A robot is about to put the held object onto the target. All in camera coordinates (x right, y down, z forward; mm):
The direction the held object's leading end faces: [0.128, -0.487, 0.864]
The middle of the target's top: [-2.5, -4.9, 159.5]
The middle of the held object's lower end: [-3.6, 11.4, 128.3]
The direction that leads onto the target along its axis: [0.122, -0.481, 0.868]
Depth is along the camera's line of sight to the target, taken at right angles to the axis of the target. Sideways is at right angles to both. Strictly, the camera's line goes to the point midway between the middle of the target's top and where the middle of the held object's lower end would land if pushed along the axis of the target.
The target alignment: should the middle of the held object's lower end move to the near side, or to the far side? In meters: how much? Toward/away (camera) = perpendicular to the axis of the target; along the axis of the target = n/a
Far side, 0.002 m

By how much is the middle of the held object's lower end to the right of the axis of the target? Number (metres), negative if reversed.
0.003

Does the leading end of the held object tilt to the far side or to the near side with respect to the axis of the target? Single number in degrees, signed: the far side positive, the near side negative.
-1
